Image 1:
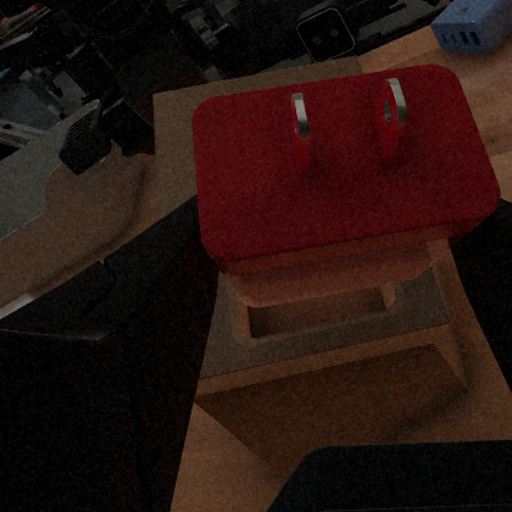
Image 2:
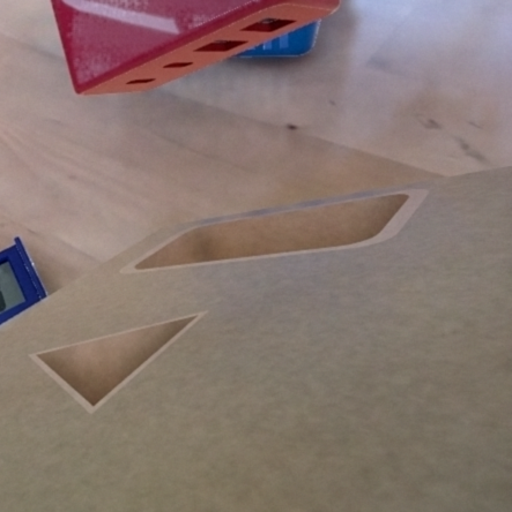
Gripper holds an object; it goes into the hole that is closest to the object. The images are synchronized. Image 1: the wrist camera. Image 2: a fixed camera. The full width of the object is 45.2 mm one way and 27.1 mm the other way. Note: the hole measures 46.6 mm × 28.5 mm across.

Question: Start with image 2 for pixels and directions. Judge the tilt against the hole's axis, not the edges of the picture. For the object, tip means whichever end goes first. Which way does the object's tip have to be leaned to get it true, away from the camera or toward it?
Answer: Away

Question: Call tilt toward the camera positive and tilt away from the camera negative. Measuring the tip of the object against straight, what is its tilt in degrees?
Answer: +7°

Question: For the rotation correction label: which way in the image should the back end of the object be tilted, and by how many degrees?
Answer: Left, 2°

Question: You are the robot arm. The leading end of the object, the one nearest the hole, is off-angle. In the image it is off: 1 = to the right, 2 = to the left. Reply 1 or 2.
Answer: 2

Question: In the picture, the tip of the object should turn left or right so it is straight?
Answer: right

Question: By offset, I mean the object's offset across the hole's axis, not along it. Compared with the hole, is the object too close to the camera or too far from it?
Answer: Too far

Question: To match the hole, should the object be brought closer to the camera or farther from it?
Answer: Closer

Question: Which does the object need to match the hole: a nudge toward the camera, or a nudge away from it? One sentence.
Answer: It needs a nudge toward the camera.

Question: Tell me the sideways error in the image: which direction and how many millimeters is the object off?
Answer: Left, 3 mm

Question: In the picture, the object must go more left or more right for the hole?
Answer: More right

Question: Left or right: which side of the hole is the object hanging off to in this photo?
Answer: left
